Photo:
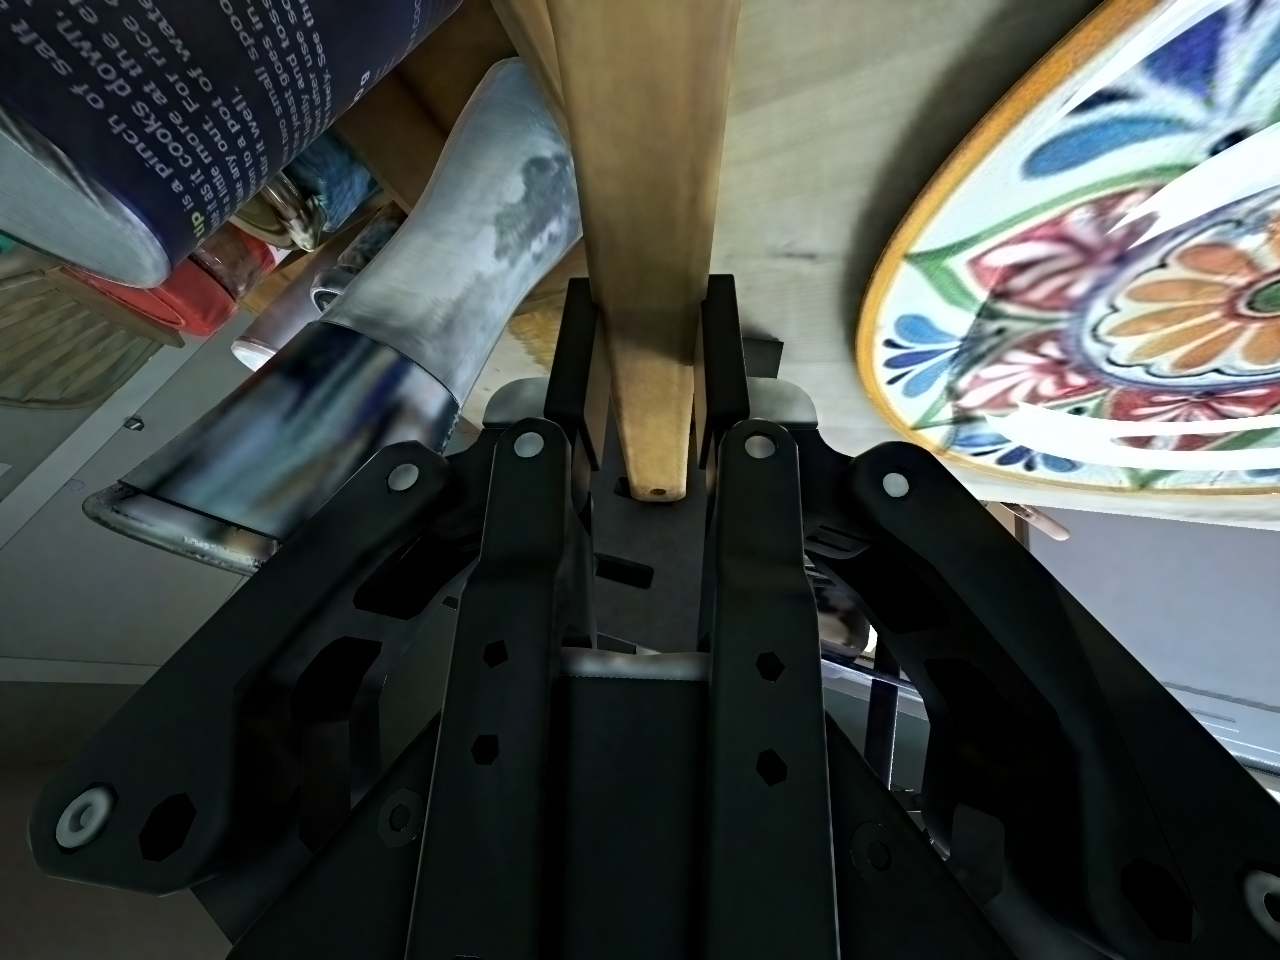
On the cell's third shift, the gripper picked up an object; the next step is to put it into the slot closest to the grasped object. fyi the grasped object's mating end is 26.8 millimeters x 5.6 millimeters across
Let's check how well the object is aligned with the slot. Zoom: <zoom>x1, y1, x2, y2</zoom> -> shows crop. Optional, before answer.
<zoom>560, 370, 740, 550</zoom>
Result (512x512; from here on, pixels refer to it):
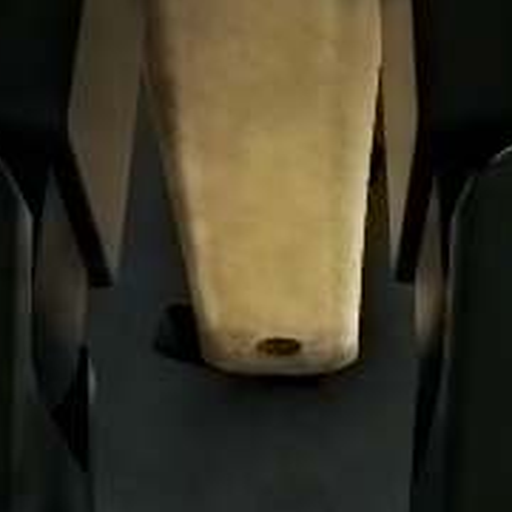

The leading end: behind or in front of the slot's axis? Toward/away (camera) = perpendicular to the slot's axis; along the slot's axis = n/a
In front

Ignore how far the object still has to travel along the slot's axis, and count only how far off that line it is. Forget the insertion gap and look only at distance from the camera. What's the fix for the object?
Move it away from the camera.

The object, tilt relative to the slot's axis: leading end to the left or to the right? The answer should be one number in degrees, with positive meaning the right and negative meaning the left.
-4

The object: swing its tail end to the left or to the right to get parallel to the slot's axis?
Left

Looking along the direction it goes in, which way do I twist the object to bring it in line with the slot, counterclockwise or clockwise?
Twist it 16° clockwise.

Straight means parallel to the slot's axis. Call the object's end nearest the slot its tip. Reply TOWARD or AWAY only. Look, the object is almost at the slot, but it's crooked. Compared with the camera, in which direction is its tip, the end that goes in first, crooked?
AWAY

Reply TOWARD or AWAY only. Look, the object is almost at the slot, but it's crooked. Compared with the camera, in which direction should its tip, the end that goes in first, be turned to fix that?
TOWARD

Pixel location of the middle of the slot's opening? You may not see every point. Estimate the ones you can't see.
(240, 344)

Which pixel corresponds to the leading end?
(280, 360)

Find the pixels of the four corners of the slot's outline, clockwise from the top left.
(167, 300), (333, 335), (317, 392), (149, 353)

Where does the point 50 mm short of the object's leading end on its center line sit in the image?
(276, 242)

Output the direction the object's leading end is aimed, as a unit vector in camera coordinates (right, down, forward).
[0.05, 0.37, 0.93]

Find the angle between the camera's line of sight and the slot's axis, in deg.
24°

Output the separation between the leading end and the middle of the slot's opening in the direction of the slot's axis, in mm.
2 mm

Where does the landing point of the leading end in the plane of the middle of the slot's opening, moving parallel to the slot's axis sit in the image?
(281, 364)

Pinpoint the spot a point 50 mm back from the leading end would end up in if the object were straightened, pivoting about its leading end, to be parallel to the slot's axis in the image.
(246, 224)
